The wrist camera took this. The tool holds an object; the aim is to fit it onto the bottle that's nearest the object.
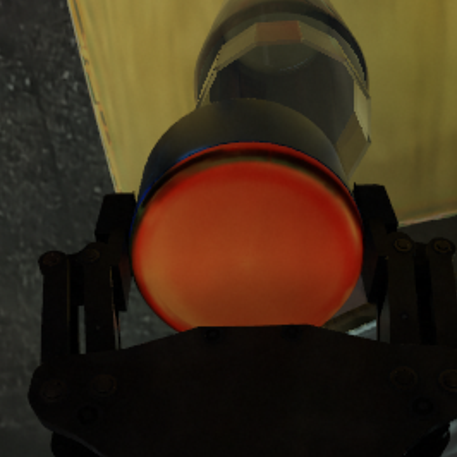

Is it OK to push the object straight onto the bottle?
Not yet. Tilt the object's rear end 4 deg to the left, pivoting on its leading end. Move the object 12 mm to the right and 19 mm toward the viewer. Then slide it straight on.
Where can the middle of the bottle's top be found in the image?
(284, 126)
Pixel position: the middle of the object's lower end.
(242, 194)
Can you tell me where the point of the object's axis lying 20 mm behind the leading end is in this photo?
(245, 223)
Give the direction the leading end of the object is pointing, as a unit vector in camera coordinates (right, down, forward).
[0.03, -0.25, 0.97]
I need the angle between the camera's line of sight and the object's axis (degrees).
24 deg
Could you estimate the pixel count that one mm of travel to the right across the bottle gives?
3.2
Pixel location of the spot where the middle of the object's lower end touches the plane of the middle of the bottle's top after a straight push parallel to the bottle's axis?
(244, 182)
